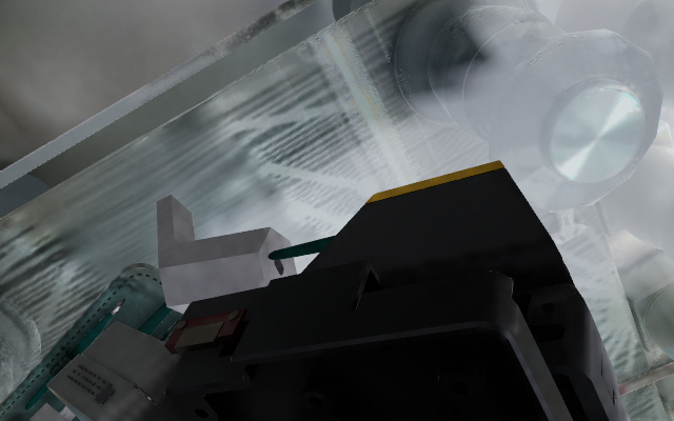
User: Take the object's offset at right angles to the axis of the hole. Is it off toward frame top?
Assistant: Yes
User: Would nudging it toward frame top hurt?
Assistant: Yes
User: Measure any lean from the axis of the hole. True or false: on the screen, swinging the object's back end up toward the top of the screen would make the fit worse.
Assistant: True
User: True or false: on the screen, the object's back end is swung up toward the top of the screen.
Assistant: True
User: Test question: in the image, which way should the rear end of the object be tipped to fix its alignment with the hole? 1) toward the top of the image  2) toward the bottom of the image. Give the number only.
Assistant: 2
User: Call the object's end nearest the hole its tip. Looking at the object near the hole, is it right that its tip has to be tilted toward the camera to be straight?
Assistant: Yes
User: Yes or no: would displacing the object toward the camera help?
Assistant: No
